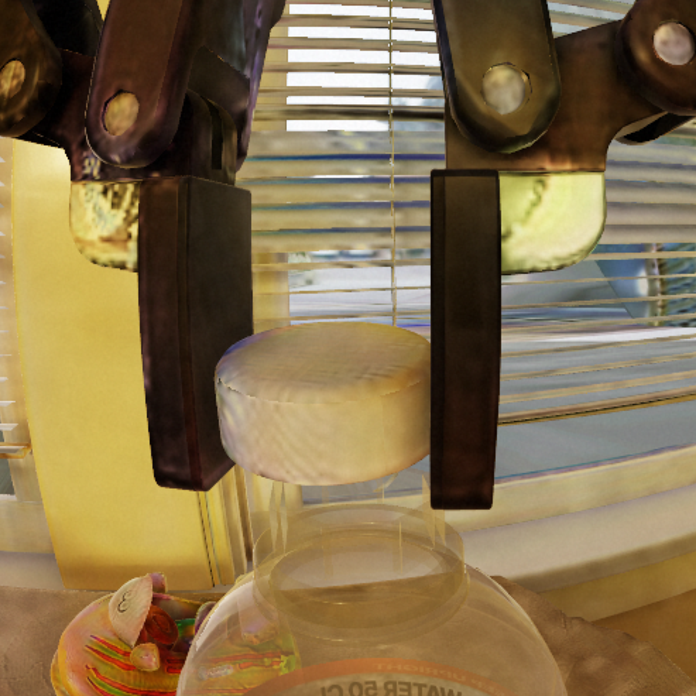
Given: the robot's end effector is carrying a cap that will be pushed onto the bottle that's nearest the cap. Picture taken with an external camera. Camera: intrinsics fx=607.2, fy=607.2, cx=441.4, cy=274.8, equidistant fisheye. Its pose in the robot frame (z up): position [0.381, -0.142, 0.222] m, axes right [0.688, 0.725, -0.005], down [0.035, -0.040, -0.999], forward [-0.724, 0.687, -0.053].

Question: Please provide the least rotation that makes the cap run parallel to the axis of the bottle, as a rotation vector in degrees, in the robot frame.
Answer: [-6, -7, 0]
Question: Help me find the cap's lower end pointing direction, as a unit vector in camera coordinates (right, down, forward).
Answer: [0.01, 0.98, 0.21]
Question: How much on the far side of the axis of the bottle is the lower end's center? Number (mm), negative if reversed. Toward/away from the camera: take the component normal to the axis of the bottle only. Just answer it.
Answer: 1.5
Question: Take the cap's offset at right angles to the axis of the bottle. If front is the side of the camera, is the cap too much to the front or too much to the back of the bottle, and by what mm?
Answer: Too much to the back, 1.5 mm.
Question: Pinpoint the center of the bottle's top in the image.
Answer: [355, 490]
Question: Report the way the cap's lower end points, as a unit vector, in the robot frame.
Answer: [-0.11, 0.11, -0.99]
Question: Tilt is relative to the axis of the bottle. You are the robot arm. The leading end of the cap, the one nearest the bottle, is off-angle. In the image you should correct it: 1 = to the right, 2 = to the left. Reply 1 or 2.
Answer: 2
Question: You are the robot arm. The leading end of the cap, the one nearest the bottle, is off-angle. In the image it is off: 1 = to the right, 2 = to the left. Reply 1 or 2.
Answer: 1
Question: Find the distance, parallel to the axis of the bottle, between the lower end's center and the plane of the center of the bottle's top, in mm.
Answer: 8.3 mm
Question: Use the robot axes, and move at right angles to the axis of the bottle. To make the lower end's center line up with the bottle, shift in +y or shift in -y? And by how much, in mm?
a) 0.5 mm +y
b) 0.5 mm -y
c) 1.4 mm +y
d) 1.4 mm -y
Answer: c
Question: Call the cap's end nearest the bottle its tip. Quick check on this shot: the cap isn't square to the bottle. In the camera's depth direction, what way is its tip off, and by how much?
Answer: Away from the camera, 9°
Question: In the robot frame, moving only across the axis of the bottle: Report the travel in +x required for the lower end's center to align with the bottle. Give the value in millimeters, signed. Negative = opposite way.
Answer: 2.7
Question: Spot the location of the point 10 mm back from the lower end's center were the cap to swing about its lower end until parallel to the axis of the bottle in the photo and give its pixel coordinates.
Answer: [329, 353]
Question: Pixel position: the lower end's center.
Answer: [332, 428]
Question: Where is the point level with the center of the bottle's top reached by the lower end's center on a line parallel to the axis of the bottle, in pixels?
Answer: [335, 486]
